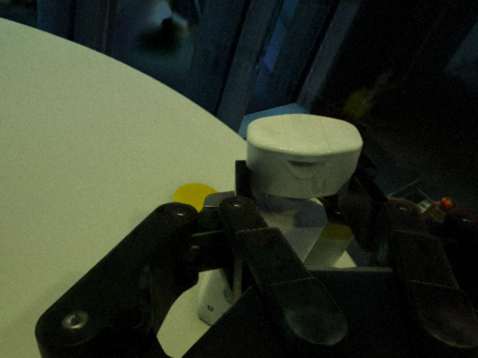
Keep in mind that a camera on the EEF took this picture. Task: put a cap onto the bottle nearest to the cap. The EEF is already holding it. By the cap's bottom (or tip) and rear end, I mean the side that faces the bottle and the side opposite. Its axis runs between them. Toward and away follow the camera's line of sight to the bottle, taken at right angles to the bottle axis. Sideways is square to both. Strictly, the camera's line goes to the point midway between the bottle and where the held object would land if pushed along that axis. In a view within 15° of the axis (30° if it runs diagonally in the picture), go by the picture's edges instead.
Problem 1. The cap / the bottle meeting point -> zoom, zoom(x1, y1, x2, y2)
zoom(230, 100, 390, 260)
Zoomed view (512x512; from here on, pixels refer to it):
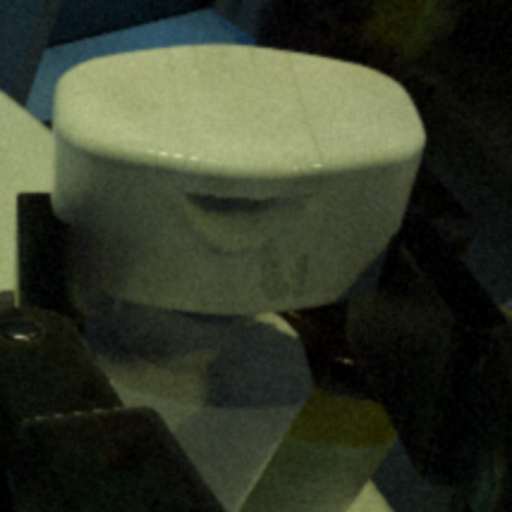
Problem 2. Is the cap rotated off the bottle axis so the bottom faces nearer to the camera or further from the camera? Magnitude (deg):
7° further
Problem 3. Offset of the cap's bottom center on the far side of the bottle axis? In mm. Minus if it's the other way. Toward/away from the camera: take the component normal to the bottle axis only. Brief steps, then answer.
Bottom at (215, 242), bottle at (193, 279)
Gap along the axis ≈ 9.3 mm
Pushed straight on, it lands at (191, 291)
Its miss has a component of 12.2 px nearer to the camera
Scale that way ≈ 3.91 px/mm
Offset = 12.2 / 3.91 = 3.1 mm
So: -3.1
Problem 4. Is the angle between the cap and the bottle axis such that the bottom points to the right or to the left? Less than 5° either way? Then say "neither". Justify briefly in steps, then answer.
Bottom at (215, 242)
20 mm back along its center line: (234, 122)
If it were straight, that would be at (272, 124)
The difference has a component of 34.9 px to the left
At about 7.83 px/mm, that's 34.9 / 7.83 = 4.5 mm
Its rear end leans asin(4.5 / 20) = 13° that way, so its bottom points to the right
So: right
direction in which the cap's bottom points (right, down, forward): [-0.03, 0.77, 0.64]
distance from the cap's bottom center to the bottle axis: 3.2 mm
